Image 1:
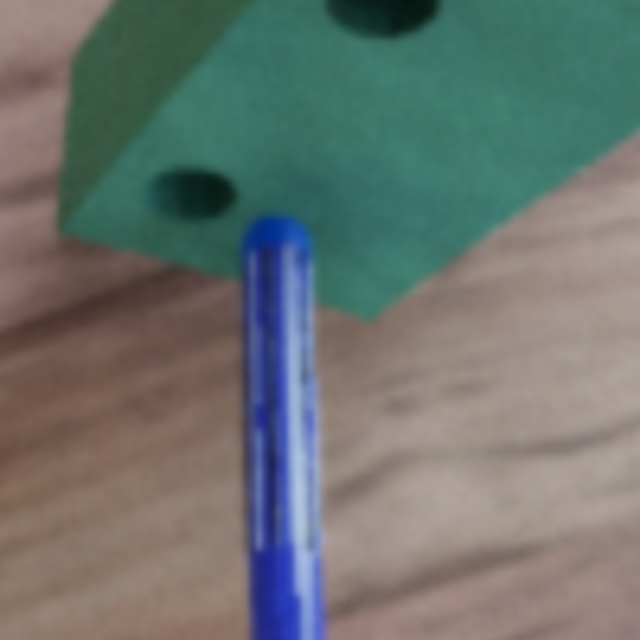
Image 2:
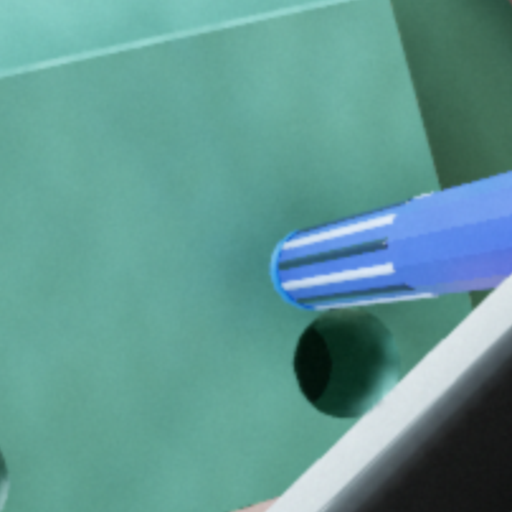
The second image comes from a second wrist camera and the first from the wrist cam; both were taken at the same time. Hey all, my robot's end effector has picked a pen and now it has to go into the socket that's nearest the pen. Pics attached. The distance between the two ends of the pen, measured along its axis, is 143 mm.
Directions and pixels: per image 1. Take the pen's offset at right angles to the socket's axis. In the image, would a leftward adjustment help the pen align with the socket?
Yes

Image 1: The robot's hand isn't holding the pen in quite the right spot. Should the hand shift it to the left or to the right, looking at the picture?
It should shift it to the left.

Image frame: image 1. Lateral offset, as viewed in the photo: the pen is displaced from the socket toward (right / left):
Right

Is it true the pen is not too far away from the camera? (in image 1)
No

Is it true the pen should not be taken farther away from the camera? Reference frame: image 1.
Yes

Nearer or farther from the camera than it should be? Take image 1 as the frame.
farther

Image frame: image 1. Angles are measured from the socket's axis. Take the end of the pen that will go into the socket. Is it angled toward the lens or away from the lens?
Away from the lens
